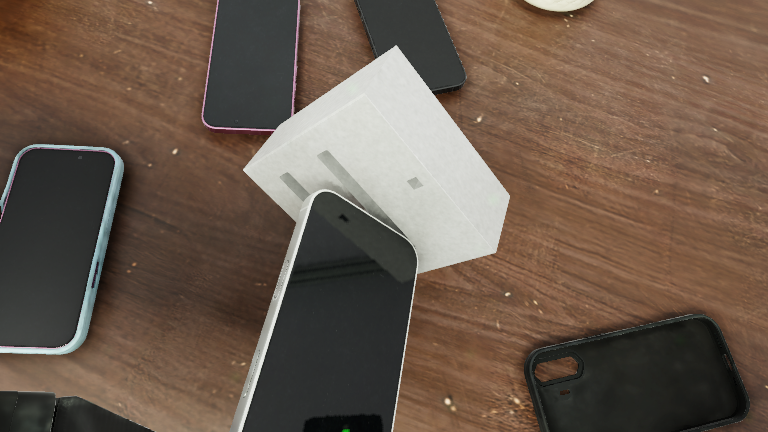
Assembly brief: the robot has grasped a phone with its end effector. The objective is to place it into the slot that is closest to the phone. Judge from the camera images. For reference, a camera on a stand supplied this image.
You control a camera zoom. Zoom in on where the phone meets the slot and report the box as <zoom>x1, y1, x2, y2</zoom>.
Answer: <zoom>180, 50, 560, 430</zoom>
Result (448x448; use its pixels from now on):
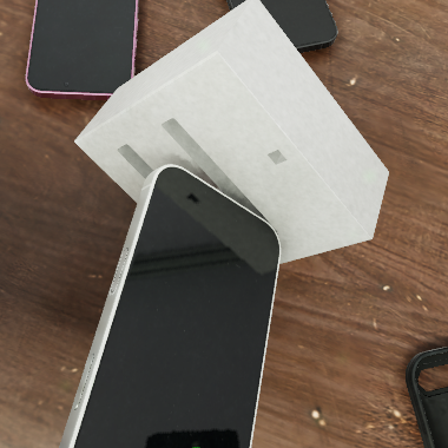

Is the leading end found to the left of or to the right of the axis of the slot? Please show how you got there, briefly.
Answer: Leading end at (222, 197), slot at (221, 180)
Gap along the axis ≈ 7.1 mm
Pushed straight in, it lands at (227, 186)
Its miss has a component of 7.9 px to the right
Scale that way ≈ 2.26 px/mm
Offset = 7.9 / 2.26 = 3.5 mm
Final answer: right

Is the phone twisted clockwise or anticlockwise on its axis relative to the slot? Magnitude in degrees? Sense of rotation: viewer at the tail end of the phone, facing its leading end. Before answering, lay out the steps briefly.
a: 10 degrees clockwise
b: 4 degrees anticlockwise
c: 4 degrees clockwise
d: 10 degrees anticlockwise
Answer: Across its leading end, its midline runs from (169, 164) to (269, 227)
Matched to the slot, that would run from (173, 162) to (265, 228)
So it's rolled about 4° anticlockwise
Final answer: b

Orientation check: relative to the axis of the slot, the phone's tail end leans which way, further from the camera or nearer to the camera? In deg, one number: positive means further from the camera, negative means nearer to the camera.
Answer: +7

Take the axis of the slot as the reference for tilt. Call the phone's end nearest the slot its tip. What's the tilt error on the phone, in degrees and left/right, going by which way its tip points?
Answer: 12° left

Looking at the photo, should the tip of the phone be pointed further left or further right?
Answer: It should be pointed further right.

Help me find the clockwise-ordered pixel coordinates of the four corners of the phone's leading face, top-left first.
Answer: (164, 167), (175, 160), (275, 225), (263, 229)

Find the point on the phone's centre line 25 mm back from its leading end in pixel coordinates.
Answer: (210, 247)

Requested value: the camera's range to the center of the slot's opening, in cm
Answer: 26.2 cm

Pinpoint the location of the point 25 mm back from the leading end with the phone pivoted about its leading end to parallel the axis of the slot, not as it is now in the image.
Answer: (200, 239)

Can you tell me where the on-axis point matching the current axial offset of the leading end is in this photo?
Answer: (216, 191)
